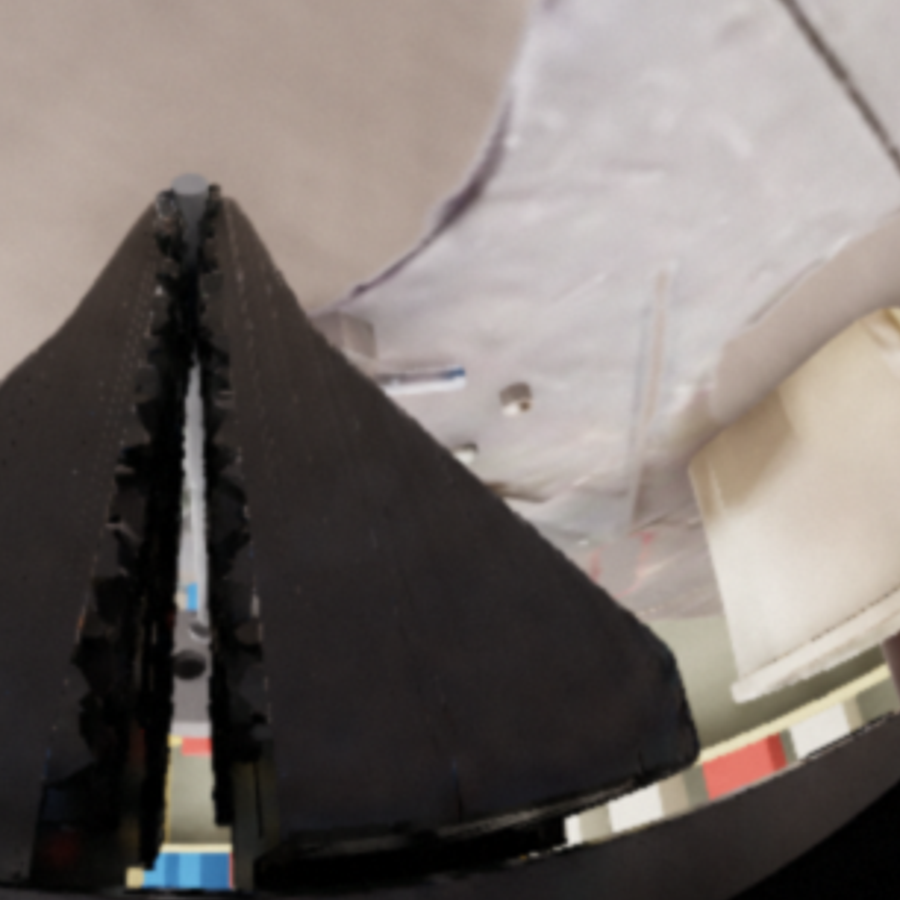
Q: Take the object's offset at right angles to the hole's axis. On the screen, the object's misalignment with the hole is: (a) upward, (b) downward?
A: (a) upward

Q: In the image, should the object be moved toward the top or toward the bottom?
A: Bottom

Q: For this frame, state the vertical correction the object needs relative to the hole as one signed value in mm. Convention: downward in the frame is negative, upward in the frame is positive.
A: -3 mm

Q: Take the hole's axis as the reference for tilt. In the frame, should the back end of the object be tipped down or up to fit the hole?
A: down

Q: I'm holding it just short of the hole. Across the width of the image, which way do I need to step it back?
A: To the left.
